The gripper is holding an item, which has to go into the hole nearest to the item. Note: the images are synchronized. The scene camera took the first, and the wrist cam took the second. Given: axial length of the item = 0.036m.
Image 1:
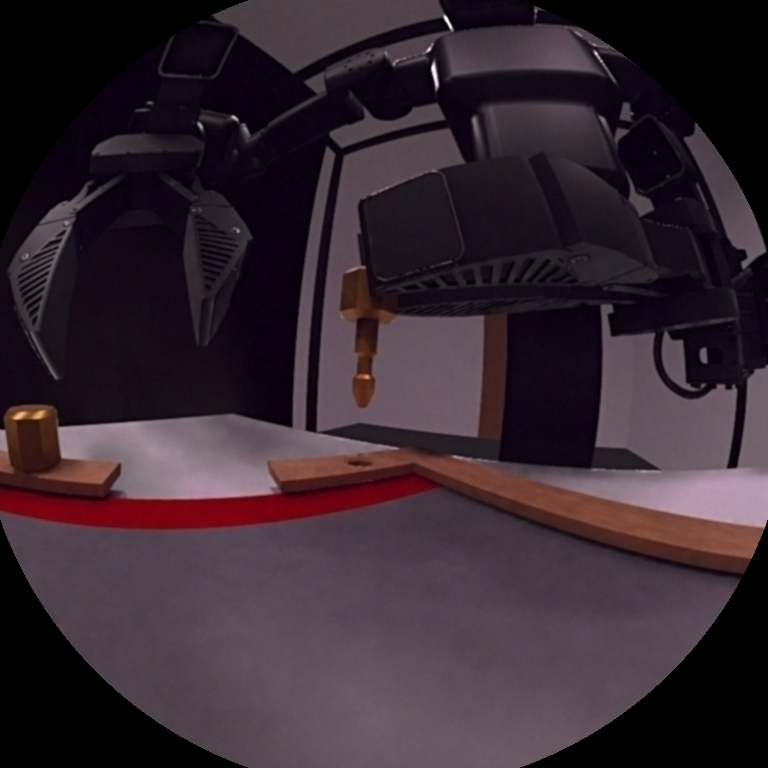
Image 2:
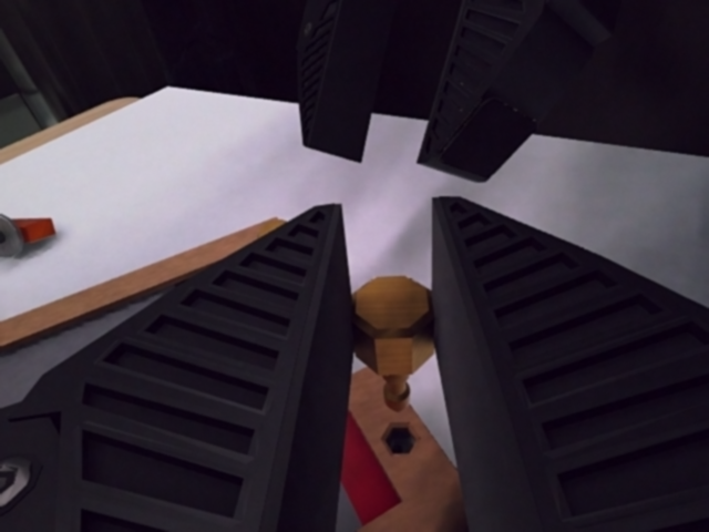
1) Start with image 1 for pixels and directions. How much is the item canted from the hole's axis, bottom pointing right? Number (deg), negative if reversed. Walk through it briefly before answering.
Bottom at [362, 407]
20 mm back along its center line: [366, 332]
If it were straight, that would be at [366, 332]
The difference has a component of 0.5 px right
At about 3.75 px/mm, that's 0.5 / 3.75 = 0.1 mm
Its top leans asin(0.1 / 20) = 0° that way
So: 0
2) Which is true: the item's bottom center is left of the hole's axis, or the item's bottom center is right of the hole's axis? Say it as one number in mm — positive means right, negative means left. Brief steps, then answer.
Bottom at [362, 407], hole at [360, 461]
Gap along the axis ≈ 14.9 mm
Pushed straight in, it lands at [359, 461]
Its miss has a component of 0.3 px left
Scale that way ≈ 3.65 px/mm
Offset = 0.3 / 3.65 = 0.1 mm
So: -0.1
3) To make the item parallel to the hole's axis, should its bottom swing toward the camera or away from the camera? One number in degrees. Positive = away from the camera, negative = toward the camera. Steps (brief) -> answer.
If it were straight, the item would be seen about 84° from end-on
It's seen about 85° from end-on
Its top leans 85 - 84 = 1° away from the camera, so its bottom points toward the camera
So: 1
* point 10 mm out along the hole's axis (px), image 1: [361, 425]
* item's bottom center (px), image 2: [397, 407]
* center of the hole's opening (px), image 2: [400, 438]
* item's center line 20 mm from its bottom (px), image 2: [394, 356]
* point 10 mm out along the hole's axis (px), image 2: [398, 418]
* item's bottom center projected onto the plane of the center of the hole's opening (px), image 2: [400, 438]
